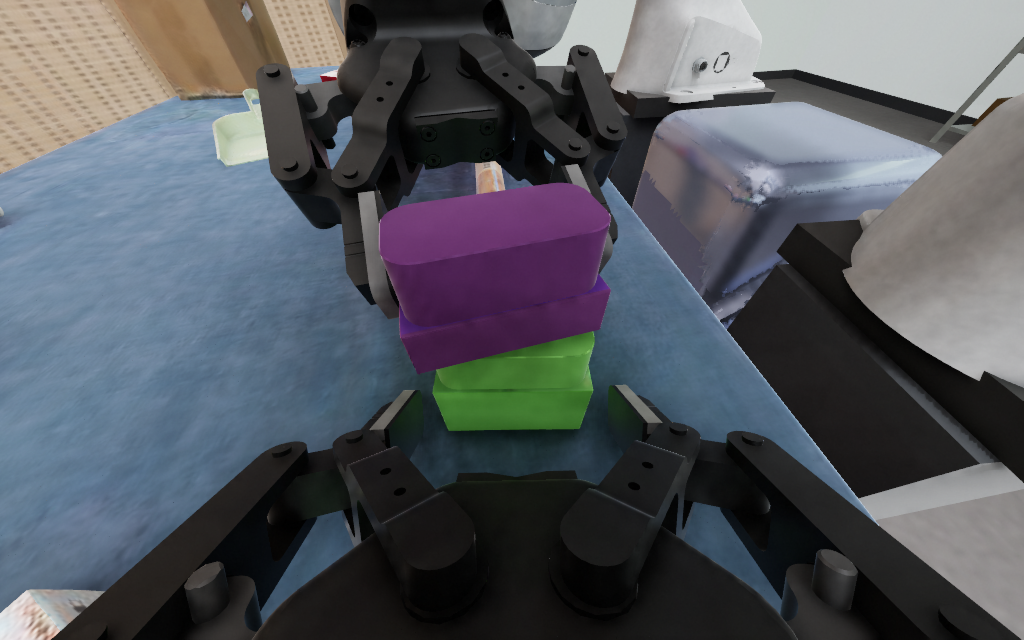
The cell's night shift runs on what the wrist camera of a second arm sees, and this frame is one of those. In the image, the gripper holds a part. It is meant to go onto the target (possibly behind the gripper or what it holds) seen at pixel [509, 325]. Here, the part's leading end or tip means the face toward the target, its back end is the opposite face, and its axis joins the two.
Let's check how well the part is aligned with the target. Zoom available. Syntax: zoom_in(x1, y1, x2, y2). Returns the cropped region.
zoom_in(330, 110, 690, 470)
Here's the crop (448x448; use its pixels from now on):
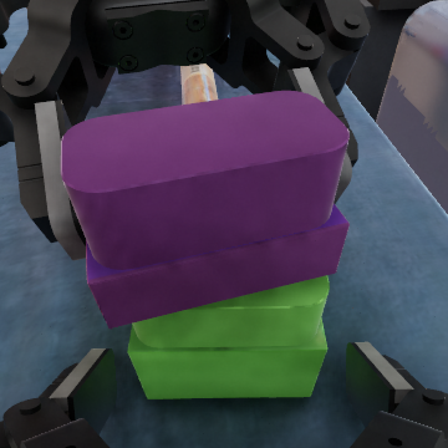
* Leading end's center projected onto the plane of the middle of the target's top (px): (214, 266)
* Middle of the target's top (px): (223, 268)

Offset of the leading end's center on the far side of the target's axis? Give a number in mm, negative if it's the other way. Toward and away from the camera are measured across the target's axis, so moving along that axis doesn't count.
1.0

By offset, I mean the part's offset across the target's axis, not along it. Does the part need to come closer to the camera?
Yes.
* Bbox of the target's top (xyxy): [119, 233, 329, 310]
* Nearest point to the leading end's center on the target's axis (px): (223, 262)

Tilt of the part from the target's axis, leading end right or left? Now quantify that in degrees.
0°

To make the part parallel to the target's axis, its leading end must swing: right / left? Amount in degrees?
0°

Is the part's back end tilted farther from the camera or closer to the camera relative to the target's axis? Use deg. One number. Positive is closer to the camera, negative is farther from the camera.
-1
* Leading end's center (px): (214, 260)
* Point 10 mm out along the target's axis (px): (222, 245)

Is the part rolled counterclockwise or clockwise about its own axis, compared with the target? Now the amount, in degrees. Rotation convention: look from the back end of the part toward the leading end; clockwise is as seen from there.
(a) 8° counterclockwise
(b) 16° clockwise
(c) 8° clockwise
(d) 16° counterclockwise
d

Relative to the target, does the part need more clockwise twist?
Yes.

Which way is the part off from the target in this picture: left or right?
left

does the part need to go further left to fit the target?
no
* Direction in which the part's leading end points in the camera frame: [0.02, 0.68, 0.73]
